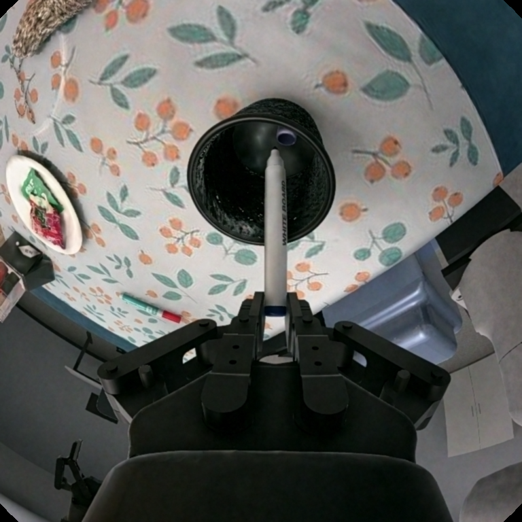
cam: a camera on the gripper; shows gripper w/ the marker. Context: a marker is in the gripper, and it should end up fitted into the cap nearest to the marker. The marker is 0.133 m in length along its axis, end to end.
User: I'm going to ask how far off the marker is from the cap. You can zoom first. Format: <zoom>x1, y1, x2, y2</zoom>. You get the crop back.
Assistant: <zoom>230, 100, 330, 200</zoom>
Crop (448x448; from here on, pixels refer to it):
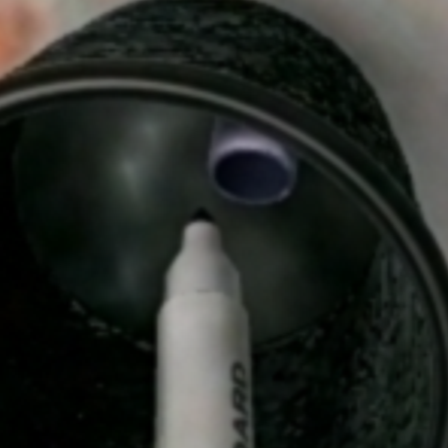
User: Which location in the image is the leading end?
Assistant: [201, 210]
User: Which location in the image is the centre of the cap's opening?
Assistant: [251, 176]
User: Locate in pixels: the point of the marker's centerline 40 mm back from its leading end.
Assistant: [203, 384]
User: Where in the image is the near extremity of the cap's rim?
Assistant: [255, 152]
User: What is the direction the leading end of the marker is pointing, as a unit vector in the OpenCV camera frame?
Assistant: [0.02, -0.95, 0.30]
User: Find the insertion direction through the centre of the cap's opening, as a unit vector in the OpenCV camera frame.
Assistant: [0.15, -0.97, 0.21]
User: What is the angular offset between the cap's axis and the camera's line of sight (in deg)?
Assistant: 49°
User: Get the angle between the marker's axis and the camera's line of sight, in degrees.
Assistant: 46°
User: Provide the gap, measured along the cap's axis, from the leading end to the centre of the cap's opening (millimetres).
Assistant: 3.1 mm
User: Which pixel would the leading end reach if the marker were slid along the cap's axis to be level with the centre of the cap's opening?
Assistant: [203, 197]
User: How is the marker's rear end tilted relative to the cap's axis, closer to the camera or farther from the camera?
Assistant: closer
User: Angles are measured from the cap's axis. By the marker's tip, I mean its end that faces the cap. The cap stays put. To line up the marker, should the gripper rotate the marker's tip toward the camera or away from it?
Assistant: Rotate the tip 5° toward the camera.
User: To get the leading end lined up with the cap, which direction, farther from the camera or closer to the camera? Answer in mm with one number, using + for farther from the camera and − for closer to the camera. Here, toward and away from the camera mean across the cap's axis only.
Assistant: -8.1
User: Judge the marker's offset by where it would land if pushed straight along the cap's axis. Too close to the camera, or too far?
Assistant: Too far.
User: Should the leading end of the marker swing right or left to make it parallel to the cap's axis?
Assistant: right
